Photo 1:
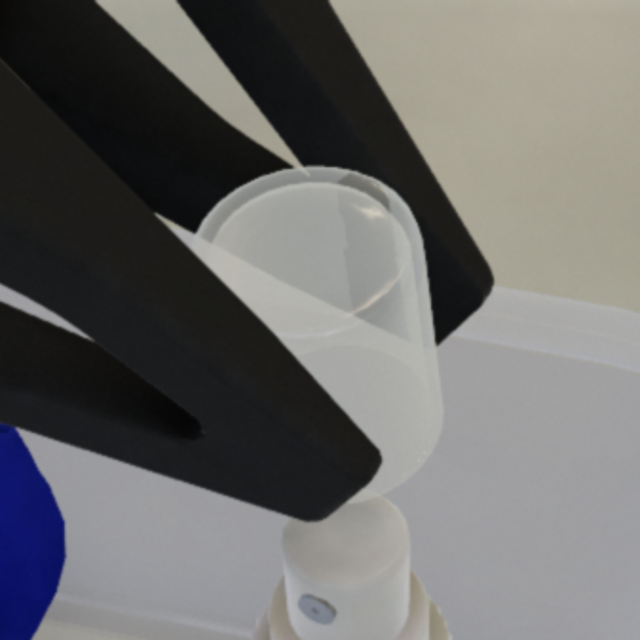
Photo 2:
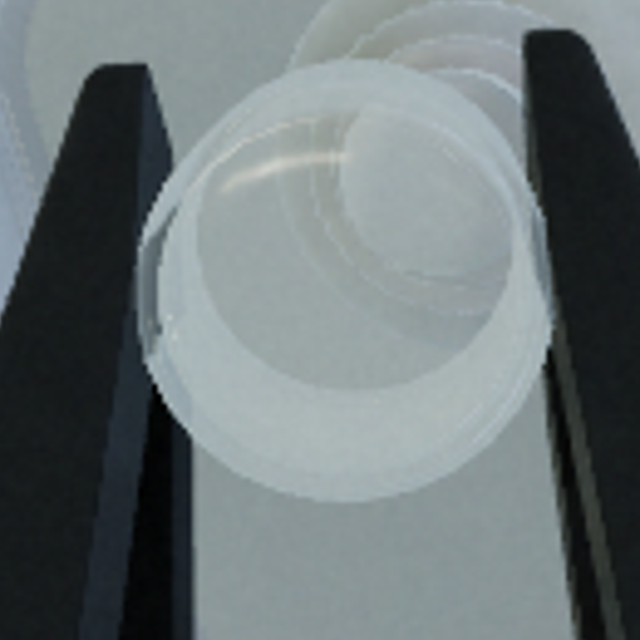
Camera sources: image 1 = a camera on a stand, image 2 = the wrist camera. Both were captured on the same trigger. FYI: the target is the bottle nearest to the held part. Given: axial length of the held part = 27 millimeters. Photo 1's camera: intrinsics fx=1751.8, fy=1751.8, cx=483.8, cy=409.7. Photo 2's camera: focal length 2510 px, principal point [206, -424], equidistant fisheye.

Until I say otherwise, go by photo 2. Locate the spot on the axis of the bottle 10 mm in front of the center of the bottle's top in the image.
[428, 182]
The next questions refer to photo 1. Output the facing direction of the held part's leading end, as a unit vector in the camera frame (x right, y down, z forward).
[0.05, 0.60, 0.80]
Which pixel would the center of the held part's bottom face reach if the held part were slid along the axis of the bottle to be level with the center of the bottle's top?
[342, 494]
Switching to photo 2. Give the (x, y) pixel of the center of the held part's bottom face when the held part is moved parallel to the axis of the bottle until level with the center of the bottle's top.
[377, 221]
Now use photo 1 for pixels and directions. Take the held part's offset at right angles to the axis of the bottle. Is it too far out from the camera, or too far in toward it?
Too far out from the camera, 5.3 mm.
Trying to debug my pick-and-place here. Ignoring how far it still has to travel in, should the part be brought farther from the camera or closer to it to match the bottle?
Closer
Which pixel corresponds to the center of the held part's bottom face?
[339, 421]
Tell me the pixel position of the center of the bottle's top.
[345, 533]
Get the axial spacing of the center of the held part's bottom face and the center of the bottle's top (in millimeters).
12.4
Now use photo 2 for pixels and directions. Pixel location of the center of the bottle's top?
[441, 173]
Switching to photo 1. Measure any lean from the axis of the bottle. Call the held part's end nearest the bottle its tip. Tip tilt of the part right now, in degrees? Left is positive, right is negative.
-5.2°
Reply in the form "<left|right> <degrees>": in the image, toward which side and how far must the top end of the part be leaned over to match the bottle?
right 5.2
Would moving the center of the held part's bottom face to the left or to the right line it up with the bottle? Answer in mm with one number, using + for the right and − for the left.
0.1
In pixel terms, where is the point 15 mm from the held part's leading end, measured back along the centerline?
[320, 327]
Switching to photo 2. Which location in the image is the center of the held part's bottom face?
[355, 235]
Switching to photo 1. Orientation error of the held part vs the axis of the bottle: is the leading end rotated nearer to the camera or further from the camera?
further
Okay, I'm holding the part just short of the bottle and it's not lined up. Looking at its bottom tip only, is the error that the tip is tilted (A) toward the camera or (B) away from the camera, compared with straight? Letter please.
B
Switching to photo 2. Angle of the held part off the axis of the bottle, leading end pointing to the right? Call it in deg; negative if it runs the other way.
-5.2
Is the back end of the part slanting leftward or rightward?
It slants rightward.
